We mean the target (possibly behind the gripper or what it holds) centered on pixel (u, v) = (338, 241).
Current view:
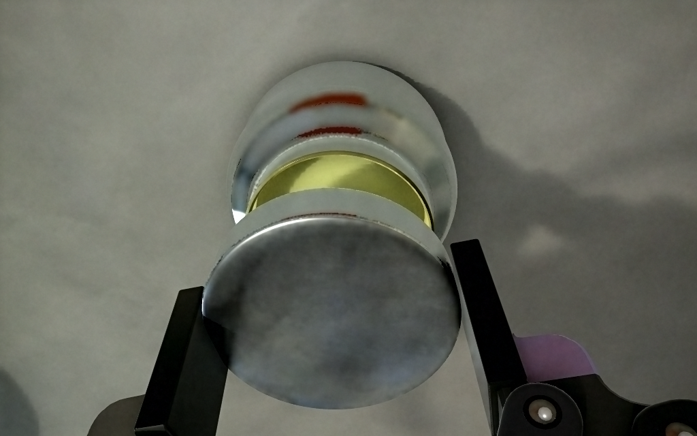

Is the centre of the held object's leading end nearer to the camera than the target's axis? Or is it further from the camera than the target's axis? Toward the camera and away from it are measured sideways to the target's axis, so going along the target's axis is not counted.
Further
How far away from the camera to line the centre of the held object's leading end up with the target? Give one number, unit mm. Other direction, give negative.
-3
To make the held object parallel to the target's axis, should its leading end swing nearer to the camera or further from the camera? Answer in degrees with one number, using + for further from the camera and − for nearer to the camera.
1
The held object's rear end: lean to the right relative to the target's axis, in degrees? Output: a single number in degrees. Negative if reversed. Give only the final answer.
0
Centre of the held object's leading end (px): (333, 293)
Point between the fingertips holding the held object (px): (331, 284)
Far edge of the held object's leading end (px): (327, 375)
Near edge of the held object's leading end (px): (340, 186)
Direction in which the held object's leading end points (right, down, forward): [0.01, -0.51, 0.86]
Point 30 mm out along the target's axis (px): (334, 306)
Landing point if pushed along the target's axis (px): (336, 249)
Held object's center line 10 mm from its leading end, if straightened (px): (331, 318)
